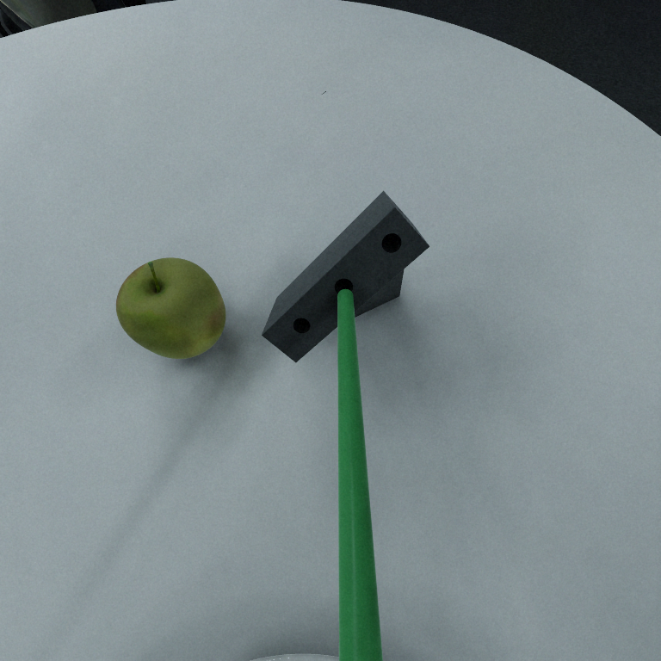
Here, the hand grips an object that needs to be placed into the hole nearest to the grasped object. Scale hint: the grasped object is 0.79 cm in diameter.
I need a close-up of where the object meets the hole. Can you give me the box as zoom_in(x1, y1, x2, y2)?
zoom_in(280, 230, 380, 330)
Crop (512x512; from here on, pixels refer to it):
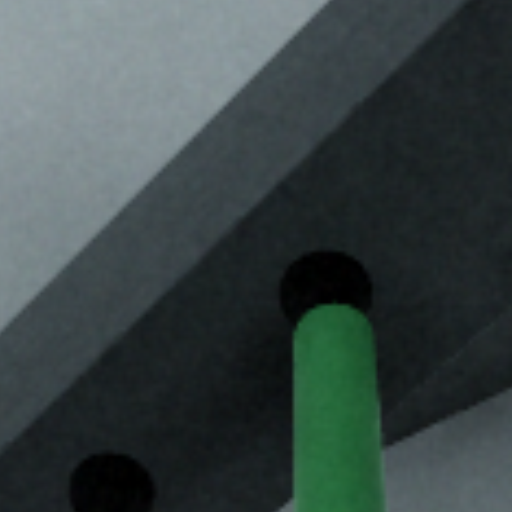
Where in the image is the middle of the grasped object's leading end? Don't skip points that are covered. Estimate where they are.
[333, 339]
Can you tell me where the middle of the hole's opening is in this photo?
[325, 294]
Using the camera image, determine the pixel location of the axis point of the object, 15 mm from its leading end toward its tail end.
[336, 417]
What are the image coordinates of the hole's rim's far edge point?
[325, 337]
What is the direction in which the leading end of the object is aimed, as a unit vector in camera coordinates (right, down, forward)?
[0.01, -0.55, 0.83]
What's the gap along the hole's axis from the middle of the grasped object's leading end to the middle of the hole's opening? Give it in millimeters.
5 mm
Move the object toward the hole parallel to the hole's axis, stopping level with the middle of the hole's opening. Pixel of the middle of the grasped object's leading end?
[333, 319]
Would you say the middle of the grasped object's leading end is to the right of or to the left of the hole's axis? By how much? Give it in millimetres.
1 mm right
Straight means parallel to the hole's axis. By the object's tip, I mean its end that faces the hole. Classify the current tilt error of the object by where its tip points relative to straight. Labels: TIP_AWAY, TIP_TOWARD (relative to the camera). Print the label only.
TIP_TOWARD
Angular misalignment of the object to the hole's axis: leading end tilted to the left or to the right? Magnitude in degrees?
1 deg left
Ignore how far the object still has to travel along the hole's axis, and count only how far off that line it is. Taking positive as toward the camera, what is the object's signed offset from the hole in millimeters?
-3 mm
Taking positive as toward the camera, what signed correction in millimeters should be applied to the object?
+3 mm
